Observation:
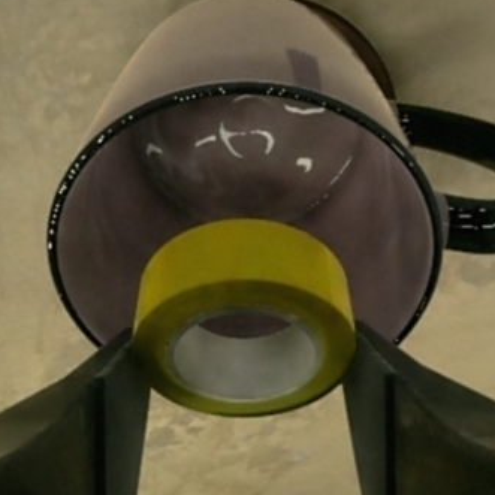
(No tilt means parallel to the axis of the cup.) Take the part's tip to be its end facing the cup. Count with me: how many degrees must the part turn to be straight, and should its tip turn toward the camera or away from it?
7.6 degrees, away from the camera.
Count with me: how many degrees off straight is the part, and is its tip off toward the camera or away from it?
7.6 degrees, toward the camera.
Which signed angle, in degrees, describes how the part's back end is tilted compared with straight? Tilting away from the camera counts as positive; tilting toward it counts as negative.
+7.6°
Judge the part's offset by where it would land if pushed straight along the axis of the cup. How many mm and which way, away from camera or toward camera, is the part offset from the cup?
3.5 mm away from the camera.
